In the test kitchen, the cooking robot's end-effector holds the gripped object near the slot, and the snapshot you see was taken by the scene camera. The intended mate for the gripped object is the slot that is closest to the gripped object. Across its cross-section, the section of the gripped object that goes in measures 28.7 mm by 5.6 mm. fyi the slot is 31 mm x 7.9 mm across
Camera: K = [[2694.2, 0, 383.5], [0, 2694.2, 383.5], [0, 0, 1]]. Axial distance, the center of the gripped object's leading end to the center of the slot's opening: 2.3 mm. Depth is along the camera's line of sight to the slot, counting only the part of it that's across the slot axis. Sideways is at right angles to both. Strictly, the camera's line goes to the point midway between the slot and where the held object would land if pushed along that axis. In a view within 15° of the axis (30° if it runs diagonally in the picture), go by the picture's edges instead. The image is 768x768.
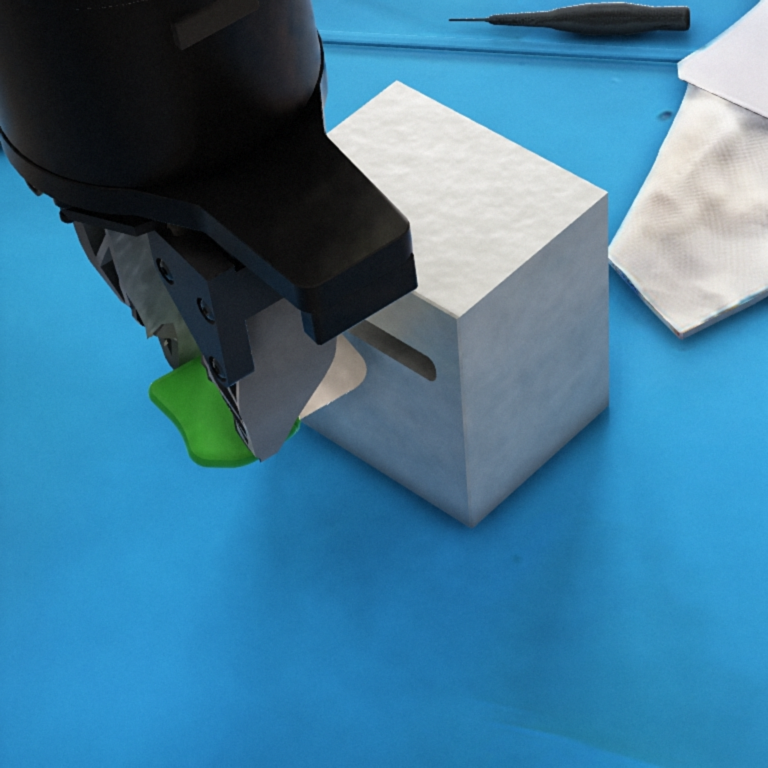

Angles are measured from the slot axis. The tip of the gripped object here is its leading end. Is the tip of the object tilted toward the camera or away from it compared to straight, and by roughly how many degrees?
Toward the camera, 6°
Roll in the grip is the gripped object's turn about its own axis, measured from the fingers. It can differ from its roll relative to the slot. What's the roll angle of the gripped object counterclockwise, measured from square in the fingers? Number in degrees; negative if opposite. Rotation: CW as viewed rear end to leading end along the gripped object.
-16
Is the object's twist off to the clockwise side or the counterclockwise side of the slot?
clockwise
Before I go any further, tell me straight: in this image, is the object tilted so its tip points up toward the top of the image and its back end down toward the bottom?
No
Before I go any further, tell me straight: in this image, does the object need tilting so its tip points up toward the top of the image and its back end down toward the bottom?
Yes
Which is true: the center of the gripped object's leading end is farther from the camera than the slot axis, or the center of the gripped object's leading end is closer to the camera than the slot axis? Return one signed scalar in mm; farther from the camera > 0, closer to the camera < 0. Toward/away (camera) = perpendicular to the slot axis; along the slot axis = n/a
9.2
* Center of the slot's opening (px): (386, 343)
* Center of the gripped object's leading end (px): (344, 337)
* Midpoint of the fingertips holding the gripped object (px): (230, 417)
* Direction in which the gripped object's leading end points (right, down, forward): [0.79, -0.48, 0.39]
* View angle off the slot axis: 60 deg
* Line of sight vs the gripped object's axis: 67 deg
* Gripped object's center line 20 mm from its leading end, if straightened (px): (286, 385)
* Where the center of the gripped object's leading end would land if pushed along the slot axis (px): (351, 331)
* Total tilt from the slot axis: 10 deg
